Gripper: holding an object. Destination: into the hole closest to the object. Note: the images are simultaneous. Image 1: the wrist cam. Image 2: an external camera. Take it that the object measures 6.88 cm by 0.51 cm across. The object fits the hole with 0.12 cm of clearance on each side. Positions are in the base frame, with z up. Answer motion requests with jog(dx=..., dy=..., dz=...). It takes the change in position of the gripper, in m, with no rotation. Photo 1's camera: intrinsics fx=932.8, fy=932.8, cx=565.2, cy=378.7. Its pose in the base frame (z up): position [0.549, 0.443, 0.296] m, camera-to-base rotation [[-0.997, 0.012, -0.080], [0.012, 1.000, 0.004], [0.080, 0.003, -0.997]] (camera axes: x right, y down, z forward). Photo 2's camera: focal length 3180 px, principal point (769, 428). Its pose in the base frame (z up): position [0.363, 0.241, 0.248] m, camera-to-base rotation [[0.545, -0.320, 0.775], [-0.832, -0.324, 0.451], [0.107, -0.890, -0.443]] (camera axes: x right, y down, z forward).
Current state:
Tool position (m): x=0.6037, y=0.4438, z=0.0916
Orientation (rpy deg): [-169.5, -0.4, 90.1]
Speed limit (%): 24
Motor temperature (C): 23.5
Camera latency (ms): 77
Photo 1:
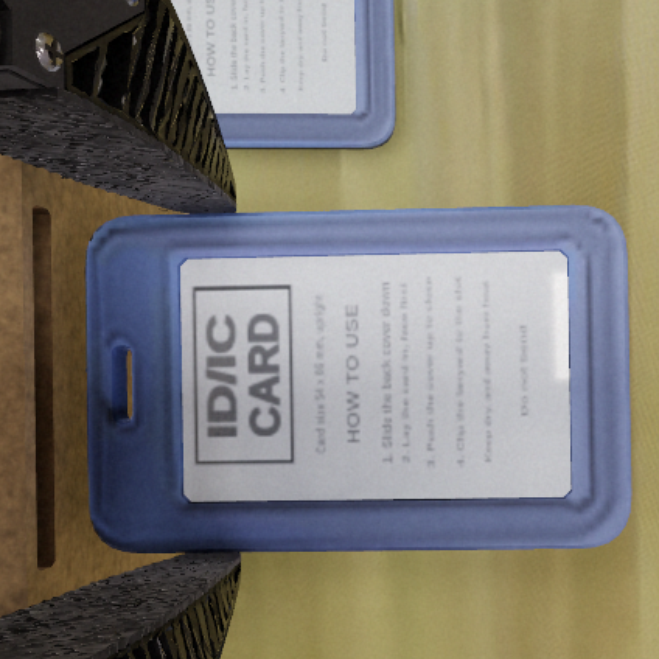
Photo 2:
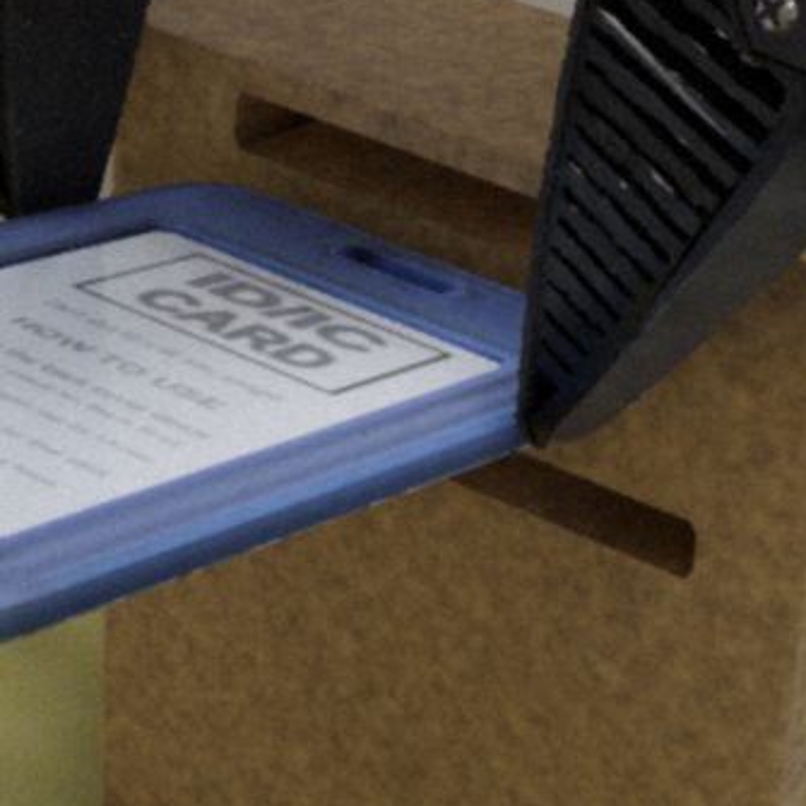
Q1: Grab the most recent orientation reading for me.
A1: [-169.5, -0.4, 90.1]
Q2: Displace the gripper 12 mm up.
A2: jog(dx=0.0000, dy=0.0000, dz=0.0120)
